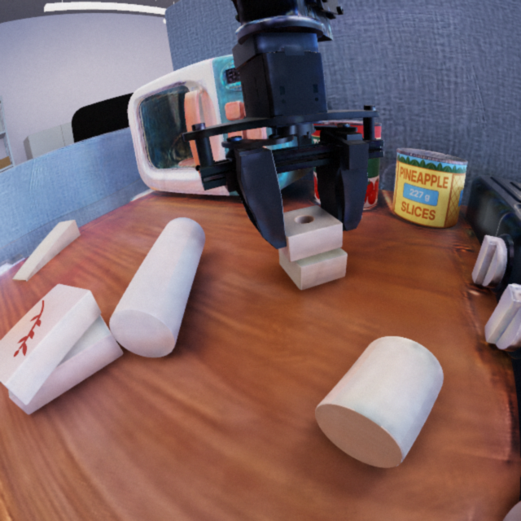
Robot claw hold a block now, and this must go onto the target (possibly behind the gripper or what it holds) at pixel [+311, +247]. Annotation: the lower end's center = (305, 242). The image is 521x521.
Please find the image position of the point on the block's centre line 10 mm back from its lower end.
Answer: (304, 226)
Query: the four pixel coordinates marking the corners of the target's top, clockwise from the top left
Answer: (277, 241), (321, 231), (348, 253), (299, 267)
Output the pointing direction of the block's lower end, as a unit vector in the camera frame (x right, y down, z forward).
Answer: [0.14, 0.83, 0.54]
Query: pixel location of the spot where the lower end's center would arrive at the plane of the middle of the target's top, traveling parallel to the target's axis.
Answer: (305, 245)
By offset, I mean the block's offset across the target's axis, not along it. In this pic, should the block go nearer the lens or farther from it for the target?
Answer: Nearer
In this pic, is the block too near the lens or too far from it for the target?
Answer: Too far
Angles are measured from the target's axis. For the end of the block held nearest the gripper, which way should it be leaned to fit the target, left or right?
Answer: right
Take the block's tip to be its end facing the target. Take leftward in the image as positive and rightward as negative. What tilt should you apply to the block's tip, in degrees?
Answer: 3°
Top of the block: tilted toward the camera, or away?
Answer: Toward
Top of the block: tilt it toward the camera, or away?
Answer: Away
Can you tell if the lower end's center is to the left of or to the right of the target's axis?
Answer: Left
